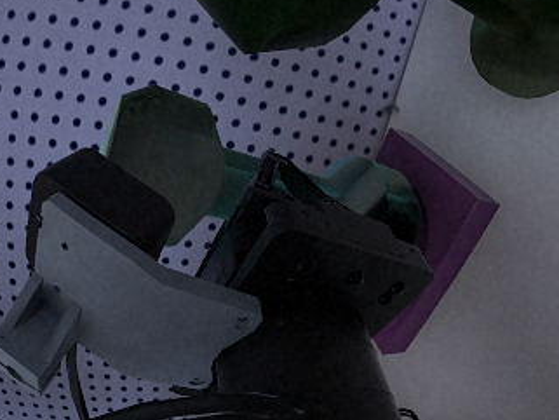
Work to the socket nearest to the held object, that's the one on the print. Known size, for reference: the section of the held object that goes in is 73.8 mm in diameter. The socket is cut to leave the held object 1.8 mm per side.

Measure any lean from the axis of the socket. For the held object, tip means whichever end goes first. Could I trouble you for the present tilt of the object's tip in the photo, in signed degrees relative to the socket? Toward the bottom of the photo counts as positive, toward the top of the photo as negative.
+5°

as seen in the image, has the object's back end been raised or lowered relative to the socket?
it's been raised.

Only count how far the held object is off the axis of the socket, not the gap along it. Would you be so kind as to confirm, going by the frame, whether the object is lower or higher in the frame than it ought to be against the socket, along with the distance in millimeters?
Higher, 6.4 mm

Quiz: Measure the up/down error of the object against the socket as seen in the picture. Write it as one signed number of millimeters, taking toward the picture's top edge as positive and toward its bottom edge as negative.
+6.4 mm

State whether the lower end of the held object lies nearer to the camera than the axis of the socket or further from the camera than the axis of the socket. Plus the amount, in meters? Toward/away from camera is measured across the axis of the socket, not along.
Nearer, 0.0003 m

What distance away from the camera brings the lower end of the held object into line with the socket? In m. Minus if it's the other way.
0.0003

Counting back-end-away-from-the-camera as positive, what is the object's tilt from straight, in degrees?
-9 degrees
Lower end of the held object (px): (384, 224)
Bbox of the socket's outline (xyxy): [358, 179, 428, 289]
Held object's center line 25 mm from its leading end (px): (359, 217)
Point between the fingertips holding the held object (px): (256, 186)
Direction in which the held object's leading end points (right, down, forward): [0.75, 0.17, 0.64]
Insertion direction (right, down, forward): [0.85, 0.10, 0.52]
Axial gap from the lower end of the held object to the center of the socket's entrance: 0.0058 m
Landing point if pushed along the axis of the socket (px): (390, 225)
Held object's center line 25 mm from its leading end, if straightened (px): (355, 220)
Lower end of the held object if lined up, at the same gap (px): (383, 233)
